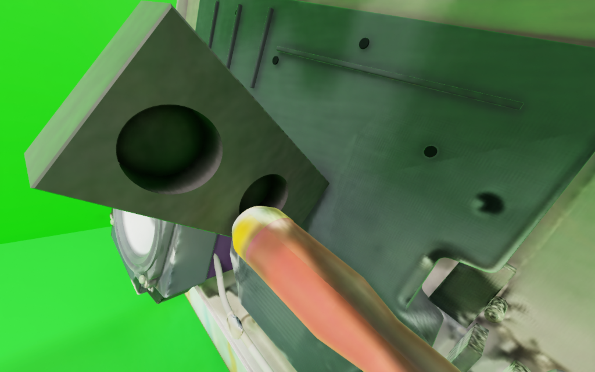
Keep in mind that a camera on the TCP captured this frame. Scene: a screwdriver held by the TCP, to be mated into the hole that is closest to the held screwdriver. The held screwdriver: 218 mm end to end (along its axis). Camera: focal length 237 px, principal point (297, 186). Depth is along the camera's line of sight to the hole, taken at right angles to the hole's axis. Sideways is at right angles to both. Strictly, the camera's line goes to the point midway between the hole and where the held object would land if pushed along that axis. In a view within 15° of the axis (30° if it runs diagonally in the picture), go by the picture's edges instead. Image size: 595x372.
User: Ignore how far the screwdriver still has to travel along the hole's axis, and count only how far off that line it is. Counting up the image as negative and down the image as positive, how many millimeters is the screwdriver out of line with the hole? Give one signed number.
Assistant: +13 mm
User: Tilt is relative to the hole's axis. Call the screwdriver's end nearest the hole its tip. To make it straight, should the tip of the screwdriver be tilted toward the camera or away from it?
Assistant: The tip should be tilted 2° away from the camera.
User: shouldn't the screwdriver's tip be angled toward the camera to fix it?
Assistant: no
